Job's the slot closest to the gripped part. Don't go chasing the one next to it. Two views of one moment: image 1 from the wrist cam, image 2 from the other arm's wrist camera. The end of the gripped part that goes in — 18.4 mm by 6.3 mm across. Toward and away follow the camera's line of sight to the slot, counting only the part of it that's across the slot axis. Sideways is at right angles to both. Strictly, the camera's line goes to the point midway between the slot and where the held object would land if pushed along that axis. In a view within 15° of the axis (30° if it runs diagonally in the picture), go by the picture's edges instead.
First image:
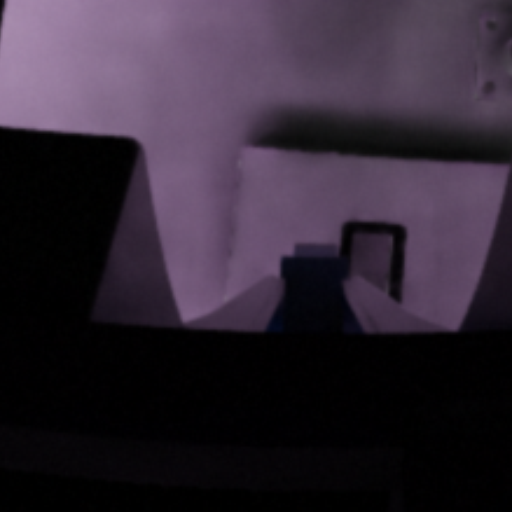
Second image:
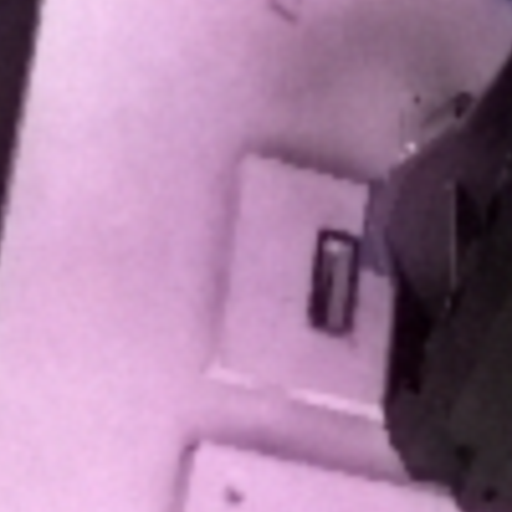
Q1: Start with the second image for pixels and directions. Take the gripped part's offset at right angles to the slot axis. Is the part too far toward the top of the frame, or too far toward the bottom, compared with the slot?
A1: Too far toward the top

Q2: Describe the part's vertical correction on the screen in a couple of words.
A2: Move it down

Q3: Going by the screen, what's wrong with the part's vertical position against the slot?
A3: It's high

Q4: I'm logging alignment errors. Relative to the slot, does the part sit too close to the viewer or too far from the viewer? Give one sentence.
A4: It sits too close to the viewer.

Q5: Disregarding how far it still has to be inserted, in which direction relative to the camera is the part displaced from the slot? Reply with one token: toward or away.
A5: toward

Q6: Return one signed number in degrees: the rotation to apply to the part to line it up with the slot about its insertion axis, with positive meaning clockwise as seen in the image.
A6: 4.3

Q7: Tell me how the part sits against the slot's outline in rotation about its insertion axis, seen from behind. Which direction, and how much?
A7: Counterclockwise, 4.3 degrees

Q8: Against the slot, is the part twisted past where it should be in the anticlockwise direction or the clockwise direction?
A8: anticlockwise
